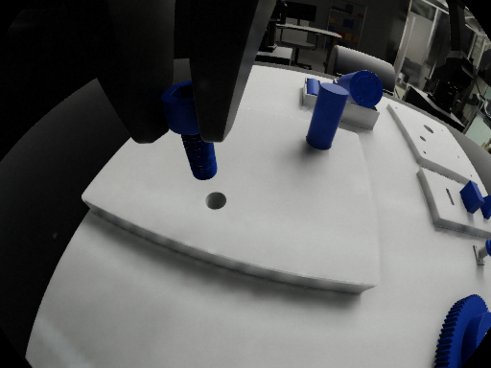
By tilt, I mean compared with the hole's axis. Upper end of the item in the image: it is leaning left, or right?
left

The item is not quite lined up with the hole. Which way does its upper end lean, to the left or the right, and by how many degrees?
To the left, 2°

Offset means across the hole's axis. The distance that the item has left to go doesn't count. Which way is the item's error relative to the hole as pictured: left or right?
Left

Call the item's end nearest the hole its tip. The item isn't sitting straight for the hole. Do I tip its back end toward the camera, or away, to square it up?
Away

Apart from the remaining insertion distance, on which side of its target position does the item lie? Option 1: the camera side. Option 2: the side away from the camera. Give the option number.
1

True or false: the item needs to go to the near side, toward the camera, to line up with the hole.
False
